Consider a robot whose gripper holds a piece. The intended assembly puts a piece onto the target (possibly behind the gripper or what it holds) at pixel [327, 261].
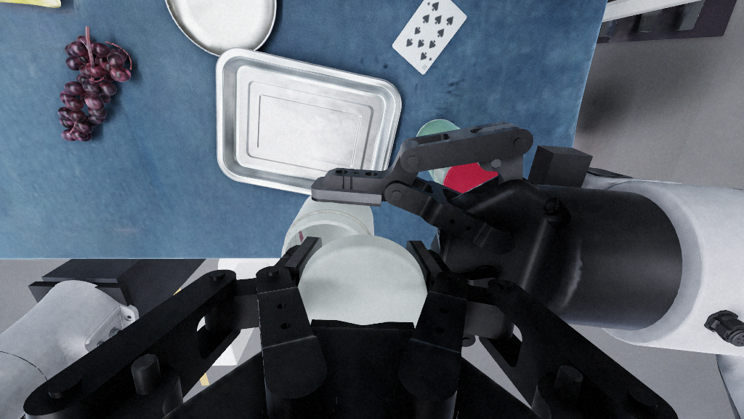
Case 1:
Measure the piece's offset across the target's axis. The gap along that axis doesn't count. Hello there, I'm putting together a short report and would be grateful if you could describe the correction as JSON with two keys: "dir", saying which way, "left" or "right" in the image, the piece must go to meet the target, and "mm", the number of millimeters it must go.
{"dir": "left", "mm": 17.9}
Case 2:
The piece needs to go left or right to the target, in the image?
Left
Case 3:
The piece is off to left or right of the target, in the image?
Right
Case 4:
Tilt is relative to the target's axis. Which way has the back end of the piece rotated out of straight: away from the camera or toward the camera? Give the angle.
Toward the camera, 2°
